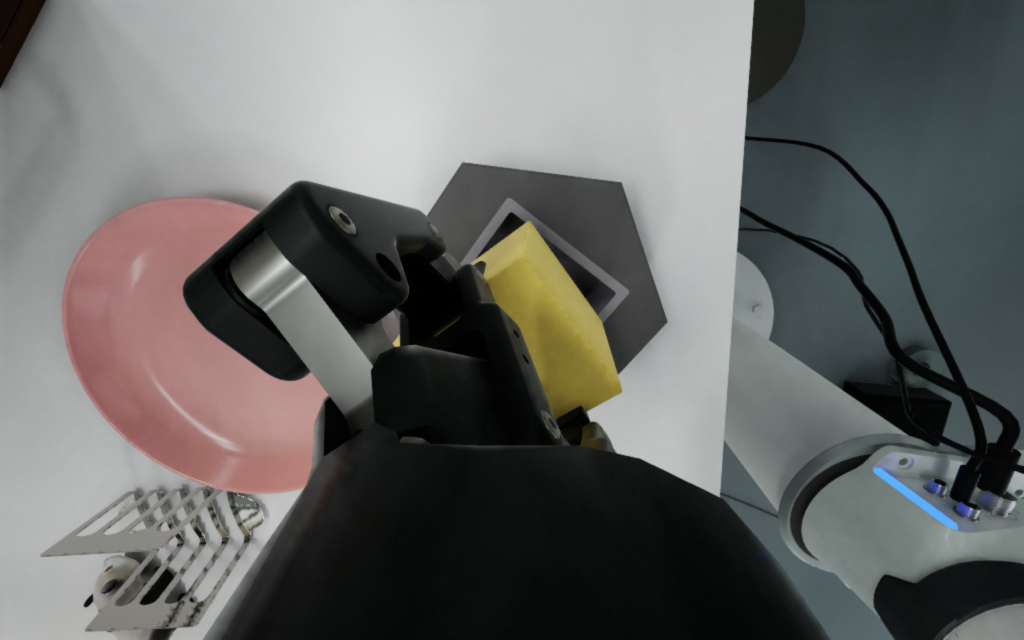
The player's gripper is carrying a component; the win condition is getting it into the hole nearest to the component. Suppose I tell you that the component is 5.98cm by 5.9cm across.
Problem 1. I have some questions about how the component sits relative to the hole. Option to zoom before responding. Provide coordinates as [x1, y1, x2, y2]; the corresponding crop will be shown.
[370, 180, 750, 560]
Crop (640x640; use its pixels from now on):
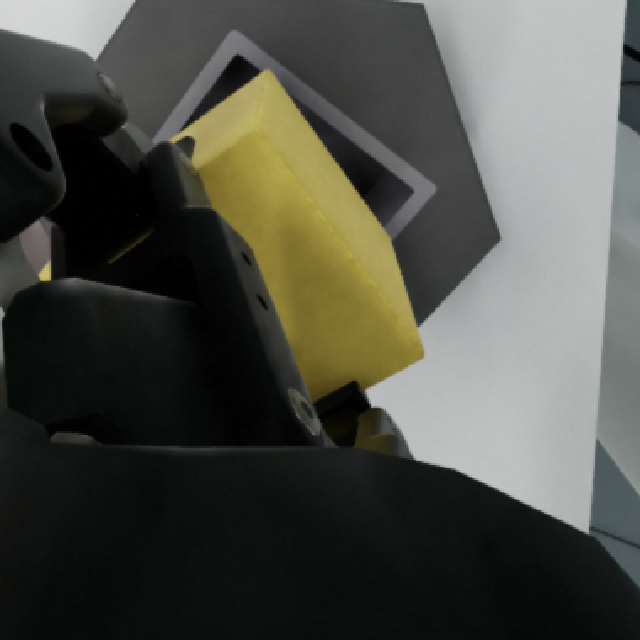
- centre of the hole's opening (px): (259, 209)
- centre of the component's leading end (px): (246, 214)
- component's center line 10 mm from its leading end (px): (243, 228)
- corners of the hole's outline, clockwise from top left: (236, 52), (415, 190), (279, 347), (108, 228)
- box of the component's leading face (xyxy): [100, 66, 391, 339]
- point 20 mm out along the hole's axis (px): (259, 231)
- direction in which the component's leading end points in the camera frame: [0.07, -0.39, 0.92]
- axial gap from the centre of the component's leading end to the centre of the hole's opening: 8.0 mm
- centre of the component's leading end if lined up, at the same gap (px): (259, 217)
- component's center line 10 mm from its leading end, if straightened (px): (245, 225)
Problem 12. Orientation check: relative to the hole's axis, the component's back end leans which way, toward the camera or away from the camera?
away
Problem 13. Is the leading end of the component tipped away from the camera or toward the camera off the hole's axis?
toward
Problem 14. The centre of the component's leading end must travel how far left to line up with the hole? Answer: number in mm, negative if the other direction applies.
-3.9
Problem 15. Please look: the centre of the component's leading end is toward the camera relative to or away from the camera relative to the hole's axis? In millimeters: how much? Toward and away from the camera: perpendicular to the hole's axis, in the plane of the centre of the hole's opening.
0.8 mm toward
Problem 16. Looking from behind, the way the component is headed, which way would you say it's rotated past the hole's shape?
Clockwise.
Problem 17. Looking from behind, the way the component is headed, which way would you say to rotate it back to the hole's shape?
Counterclockwise.
